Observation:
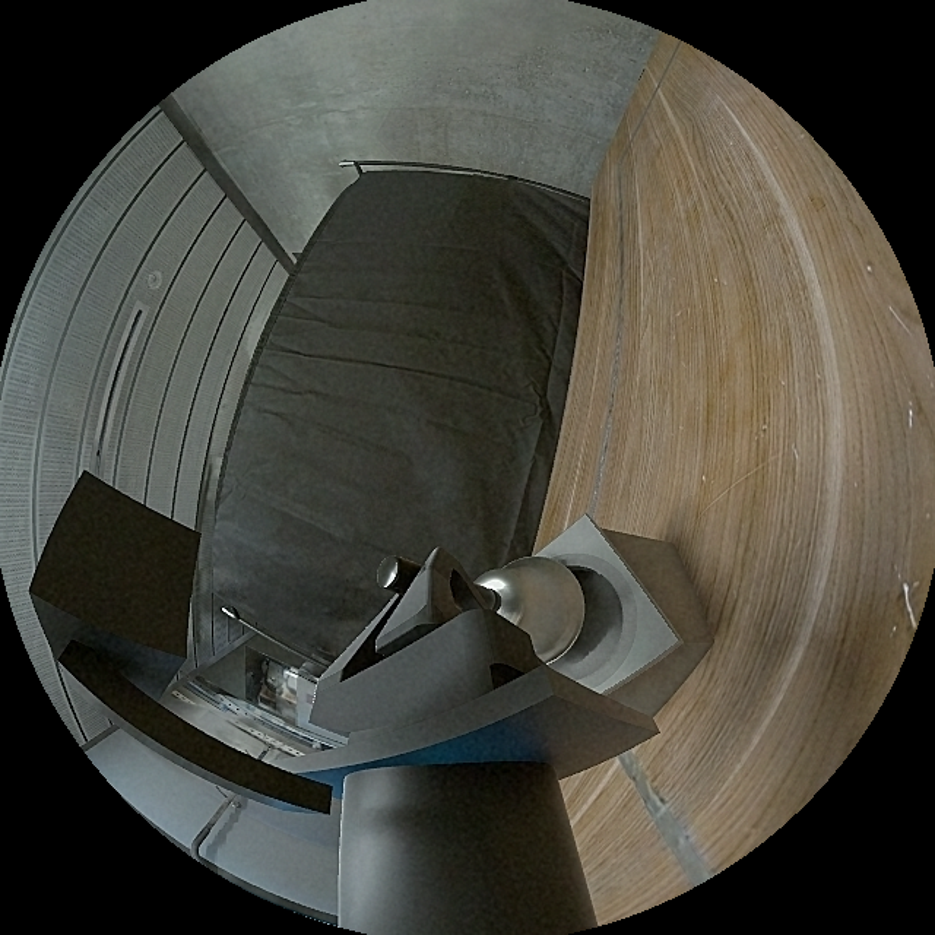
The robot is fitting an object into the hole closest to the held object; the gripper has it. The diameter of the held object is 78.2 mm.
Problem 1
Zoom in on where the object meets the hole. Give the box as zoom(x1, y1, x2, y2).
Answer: zoom(240, 380, 620, 760)
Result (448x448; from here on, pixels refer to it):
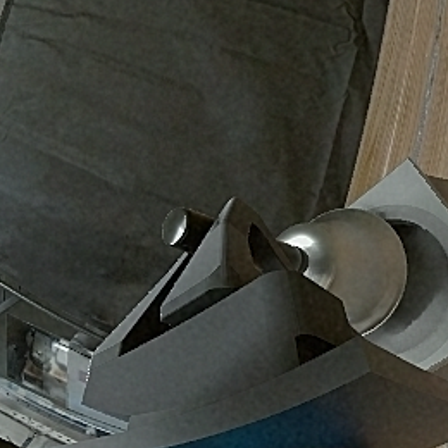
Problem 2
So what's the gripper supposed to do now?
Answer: Swing the object's tail end 2 deg up in the image and 5 deg away from the camera, pivoting on its leading end. Move the object 0.6 mm down in the image and 24.4 mm towards the camera. Then slide it straight in.
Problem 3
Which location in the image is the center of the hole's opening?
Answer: [382, 286]
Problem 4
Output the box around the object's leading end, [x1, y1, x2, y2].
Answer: [283, 208, 407, 340]
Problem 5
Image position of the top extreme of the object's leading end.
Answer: [361, 209]
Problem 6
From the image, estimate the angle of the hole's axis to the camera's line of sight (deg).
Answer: 24 deg
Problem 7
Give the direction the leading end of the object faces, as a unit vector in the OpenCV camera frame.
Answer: [0.57, 0.45, 0.69]
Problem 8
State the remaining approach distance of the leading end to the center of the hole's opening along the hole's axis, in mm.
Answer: 6.4 mm
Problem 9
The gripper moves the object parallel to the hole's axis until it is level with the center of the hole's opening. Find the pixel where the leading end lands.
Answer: [346, 275]
